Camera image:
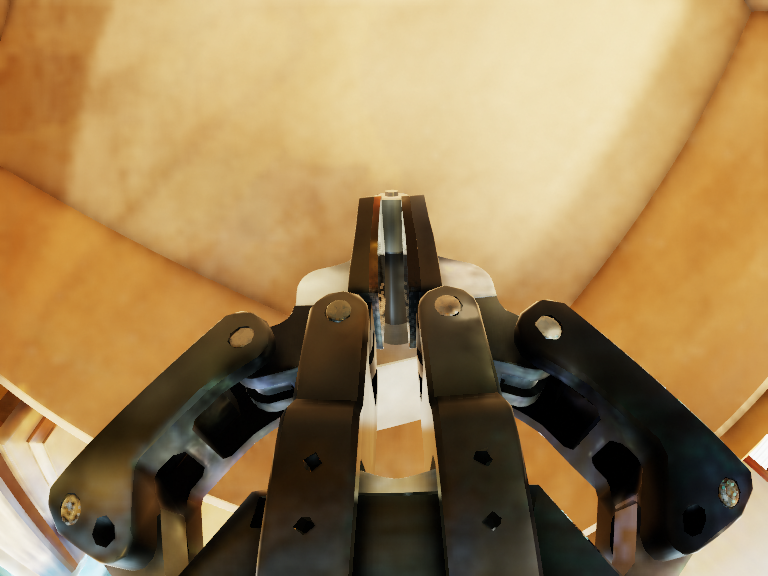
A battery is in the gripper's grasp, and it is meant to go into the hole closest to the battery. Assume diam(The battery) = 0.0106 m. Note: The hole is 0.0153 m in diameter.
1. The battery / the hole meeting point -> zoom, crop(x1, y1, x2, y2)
crop(320, 200, 510, 390)
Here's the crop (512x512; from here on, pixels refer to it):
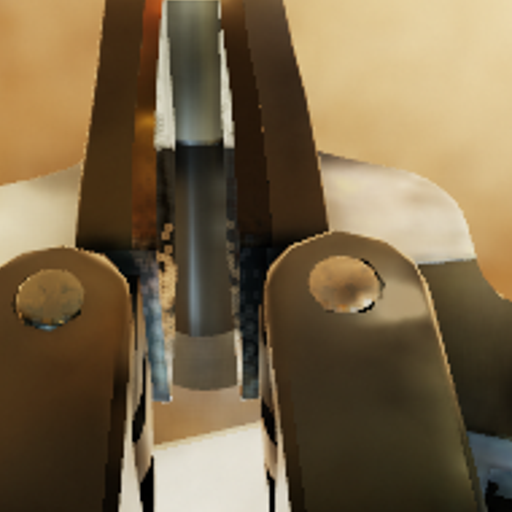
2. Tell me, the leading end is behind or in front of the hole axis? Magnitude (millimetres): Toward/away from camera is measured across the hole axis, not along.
in front, 2.7 mm
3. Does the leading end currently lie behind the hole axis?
no
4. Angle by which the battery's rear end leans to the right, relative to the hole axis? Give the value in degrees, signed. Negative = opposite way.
1
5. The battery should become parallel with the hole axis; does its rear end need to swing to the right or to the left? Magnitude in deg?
left, 1°
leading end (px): (204, 319)
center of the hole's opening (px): (209, 355)
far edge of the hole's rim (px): (207, 323)
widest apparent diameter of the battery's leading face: 83 px
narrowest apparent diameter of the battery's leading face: 45 px
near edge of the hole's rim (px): (210, 391)
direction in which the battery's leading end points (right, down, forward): [0.04, 0.87, 0.48]
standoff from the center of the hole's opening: 7.7 mm
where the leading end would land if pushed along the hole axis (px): (206, 367)
